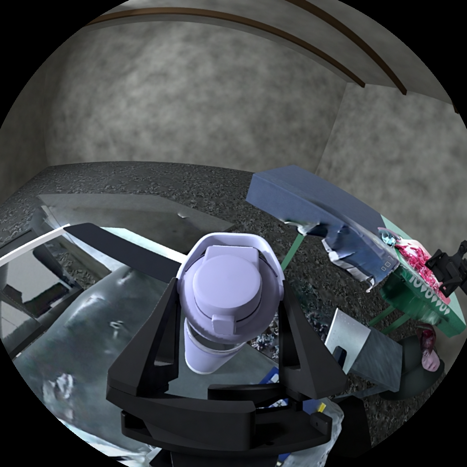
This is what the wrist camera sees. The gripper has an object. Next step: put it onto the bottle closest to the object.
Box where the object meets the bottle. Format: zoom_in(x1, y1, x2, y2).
zoom_in(150, 220, 300, 370)
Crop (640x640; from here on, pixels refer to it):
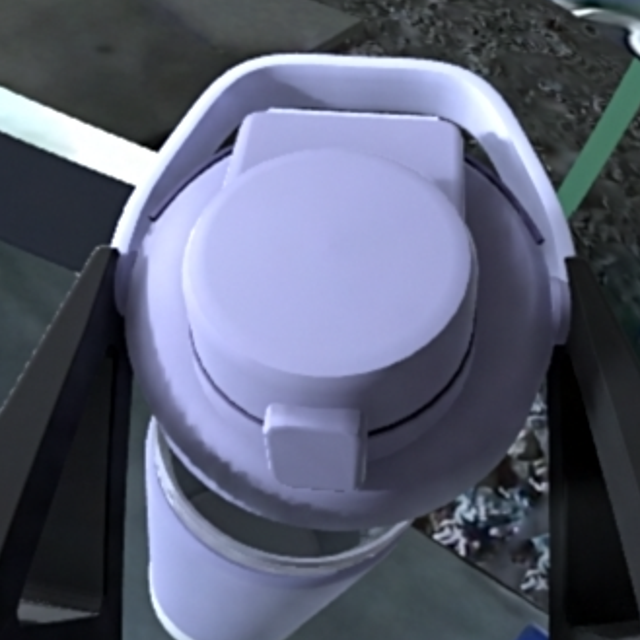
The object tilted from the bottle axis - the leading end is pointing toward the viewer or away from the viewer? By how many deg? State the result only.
away, 5°
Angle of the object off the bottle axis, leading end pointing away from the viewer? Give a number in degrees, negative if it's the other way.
+5
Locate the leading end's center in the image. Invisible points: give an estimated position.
(341, 343)
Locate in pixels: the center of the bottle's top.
(300, 427)
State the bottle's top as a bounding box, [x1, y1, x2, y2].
[154, 306, 441, 567]
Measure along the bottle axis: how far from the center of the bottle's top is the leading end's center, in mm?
40 mm
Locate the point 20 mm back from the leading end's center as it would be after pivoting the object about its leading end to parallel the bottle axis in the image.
(367, 282)
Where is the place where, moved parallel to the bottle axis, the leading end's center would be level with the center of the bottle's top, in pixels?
(303, 427)
